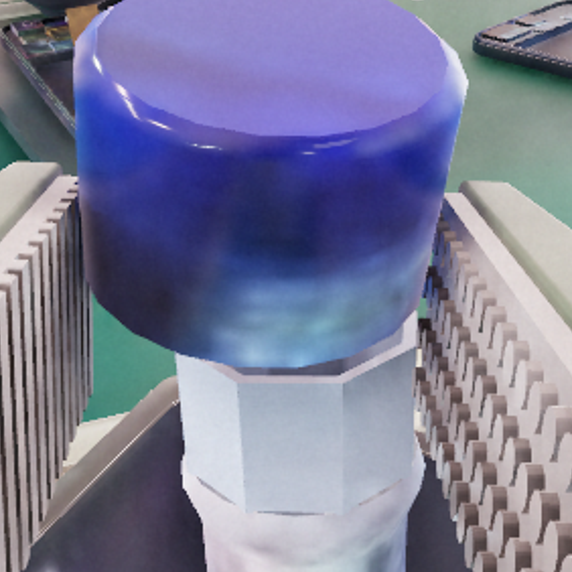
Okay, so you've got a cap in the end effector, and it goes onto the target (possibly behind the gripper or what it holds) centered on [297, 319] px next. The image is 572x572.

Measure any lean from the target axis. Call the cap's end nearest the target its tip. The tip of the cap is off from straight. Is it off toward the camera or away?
away

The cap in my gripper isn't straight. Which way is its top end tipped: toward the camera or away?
Toward the camera.

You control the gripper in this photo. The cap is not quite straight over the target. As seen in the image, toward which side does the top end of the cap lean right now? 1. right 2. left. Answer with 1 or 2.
1

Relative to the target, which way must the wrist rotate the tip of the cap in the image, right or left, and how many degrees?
Right, 7 degrees

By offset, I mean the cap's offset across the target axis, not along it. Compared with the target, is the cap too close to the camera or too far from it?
Too close

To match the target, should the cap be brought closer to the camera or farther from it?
Farther

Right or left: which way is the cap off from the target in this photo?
It's off to the left.
